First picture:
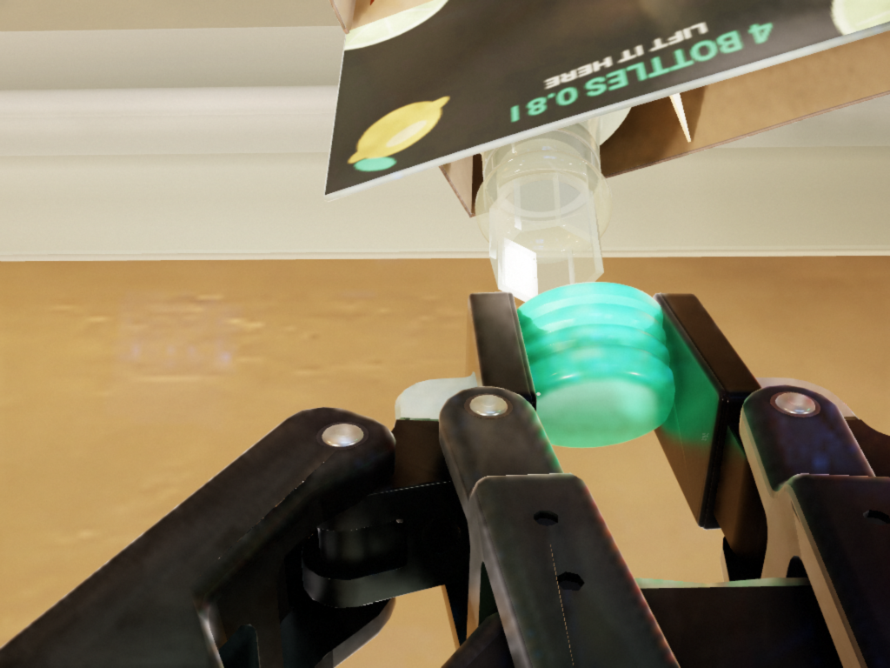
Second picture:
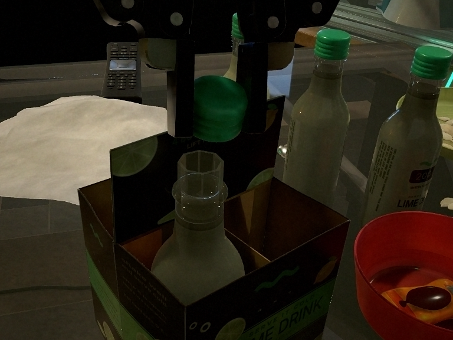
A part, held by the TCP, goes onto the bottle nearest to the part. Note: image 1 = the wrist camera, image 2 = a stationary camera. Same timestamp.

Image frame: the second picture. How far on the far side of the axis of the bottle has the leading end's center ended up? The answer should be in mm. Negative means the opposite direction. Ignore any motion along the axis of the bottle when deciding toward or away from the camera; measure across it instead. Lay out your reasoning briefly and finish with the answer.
The second picture: leading end at x=212, y=123, bottle at x=200, y=161
The first picture: leading end at x=583, y=323, bottle at x=546, y=264
Let g be the gap along the axis, d the offset away from the second picture's camera, and s the offset to the right in the second picture
s ≈ 4.3 mm
In the second picture it looks 16.7 mm out along the axis: 0.85 g + 0.53 d - 0.01 s = 16.7
In the first picture it looks 10.0 mm out along the axis: 0.66 g - 0.7 d + 0.28 s = 10.0
Solving: g = 17.3 mm, d = 3.8 mm
Final answer: +3.8
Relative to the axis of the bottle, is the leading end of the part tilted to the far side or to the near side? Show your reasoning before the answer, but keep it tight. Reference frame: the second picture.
If it were straight, the part would be seen about 62° from end-on
It's seen about 51° from end-on
Its rear end leans 62 - 51 = 11° to the near side, so its leading end points to the far side
Final answer: far side
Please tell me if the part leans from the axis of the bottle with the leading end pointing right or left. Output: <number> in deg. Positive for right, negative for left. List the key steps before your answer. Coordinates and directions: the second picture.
Leading end at x=212, y=123
10 mm back along its center line: x=215, y=105
If it were straight, that would be at x=212, y=102
The difference has a component of 2.8 px right
At about 2.39 px/mm, that's 2.8 / 2.39 = 1.2 mm
Its rear end leans asin(1.2 / 10) = 7° that way, so its leading end points left
Final answer: -7
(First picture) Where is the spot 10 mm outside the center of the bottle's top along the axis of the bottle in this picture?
x=549, y=303
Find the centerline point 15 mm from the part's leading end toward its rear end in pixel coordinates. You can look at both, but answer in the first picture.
x=593, y=405
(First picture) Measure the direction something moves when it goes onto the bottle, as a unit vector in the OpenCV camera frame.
[0.03, -0.71, 0.70]
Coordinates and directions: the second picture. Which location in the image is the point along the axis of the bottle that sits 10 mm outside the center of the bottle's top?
x=201, y=142
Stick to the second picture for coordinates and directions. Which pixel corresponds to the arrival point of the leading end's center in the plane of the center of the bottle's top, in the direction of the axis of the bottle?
x=210, y=157
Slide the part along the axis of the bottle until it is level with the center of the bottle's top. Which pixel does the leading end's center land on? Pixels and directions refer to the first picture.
x=577, y=254
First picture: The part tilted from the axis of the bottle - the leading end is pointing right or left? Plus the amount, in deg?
left, 2 deg
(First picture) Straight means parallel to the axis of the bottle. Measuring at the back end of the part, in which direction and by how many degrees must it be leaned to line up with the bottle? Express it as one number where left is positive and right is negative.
+2°
